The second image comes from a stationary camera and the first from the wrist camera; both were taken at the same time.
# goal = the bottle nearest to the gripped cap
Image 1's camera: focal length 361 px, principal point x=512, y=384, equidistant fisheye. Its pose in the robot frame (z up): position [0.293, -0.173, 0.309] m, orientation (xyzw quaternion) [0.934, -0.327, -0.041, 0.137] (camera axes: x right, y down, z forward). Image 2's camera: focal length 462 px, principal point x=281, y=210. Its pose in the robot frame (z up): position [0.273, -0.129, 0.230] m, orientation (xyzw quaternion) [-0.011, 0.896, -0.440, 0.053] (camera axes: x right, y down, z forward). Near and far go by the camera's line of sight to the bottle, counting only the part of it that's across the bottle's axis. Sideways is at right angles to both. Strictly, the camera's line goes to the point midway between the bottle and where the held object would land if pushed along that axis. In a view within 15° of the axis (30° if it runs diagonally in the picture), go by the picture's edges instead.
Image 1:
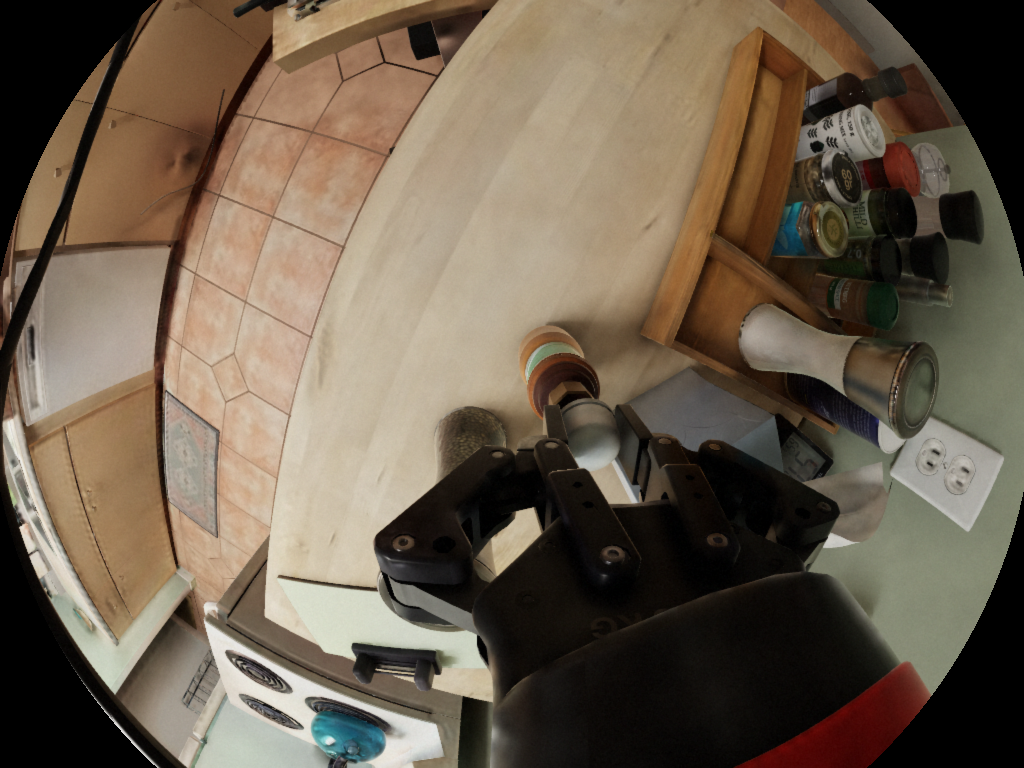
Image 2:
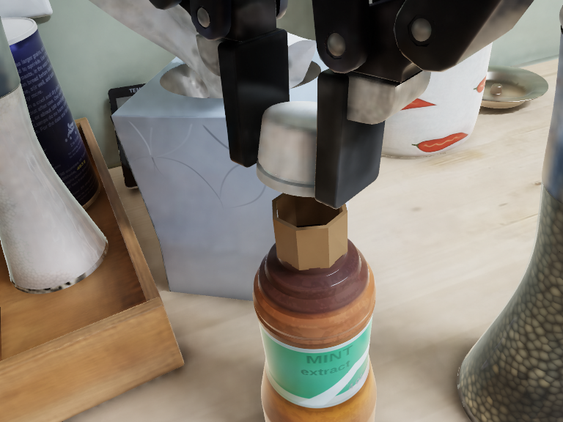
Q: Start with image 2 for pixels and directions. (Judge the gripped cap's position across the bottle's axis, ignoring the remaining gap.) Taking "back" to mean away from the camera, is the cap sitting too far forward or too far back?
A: too far back

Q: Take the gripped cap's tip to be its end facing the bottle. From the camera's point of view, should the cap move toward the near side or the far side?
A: Toward the near side.

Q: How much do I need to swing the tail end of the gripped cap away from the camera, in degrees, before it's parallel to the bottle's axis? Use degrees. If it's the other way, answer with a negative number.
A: -7.9

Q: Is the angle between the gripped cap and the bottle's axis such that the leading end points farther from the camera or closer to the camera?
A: closer

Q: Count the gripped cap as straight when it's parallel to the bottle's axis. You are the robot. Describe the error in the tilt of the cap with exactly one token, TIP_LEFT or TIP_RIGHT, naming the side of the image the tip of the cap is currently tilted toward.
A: TIP_LEFT

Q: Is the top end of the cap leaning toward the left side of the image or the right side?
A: Right side

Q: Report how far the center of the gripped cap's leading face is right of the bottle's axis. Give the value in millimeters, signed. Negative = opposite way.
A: -0.6

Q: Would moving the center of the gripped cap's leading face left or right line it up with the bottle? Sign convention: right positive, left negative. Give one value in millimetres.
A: 0.6
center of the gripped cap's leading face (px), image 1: x=584, y=424
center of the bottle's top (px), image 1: x=575, y=412
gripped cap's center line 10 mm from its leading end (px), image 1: x=588, y=437
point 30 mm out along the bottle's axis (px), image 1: x=587, y=438
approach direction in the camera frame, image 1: [-0.01, -0.28, 0.96]
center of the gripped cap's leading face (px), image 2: x=304, y=174
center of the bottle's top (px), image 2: x=308, y=205
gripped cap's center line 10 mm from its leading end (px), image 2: x=307, y=144
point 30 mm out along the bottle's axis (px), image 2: x=303, y=118
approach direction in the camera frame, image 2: [0.09, 0.79, 0.61]
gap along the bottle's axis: 9.0 mm
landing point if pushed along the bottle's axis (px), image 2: x=306, y=198
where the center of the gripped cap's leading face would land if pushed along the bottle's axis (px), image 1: x=580, y=417
